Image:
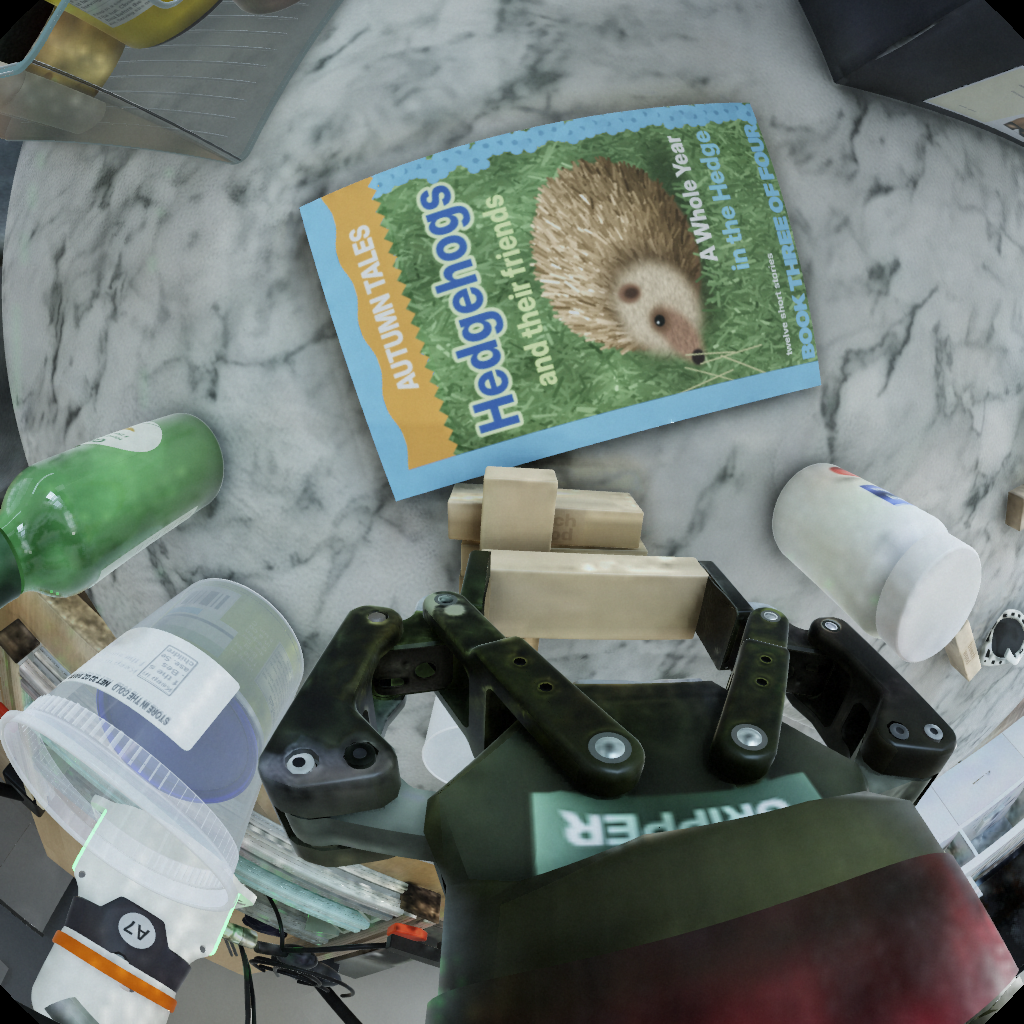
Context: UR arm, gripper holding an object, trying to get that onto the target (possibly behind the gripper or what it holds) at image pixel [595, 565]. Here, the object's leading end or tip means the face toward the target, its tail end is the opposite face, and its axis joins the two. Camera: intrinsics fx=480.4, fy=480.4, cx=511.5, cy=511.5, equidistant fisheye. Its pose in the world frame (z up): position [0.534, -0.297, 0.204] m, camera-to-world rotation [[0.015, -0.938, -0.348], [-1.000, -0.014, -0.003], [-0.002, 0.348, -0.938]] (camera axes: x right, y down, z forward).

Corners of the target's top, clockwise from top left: (544, 547), (649, 550), (643, 583), (542, 580)
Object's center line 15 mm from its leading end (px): (594, 608)
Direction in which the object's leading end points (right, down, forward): [0.01, -0.33, 0.94]
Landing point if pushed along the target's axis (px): (579, 557)
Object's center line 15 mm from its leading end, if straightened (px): (594, 608)
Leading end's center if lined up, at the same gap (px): (606, 595)

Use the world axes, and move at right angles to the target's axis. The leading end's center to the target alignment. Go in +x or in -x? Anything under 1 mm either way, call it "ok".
-x

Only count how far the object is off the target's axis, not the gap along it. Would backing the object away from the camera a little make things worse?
No

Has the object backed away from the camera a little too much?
No

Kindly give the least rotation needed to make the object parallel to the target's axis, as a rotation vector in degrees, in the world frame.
[0, -1, 0]

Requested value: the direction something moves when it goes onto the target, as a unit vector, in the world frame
[0.00, 0.00, -1.00]

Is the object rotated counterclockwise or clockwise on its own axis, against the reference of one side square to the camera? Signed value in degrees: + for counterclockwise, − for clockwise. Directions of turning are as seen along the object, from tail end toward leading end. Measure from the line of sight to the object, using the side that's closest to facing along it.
-21

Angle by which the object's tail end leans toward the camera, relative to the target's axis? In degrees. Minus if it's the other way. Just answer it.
+1

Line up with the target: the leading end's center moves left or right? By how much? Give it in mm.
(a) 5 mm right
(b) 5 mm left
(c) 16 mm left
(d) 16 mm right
a
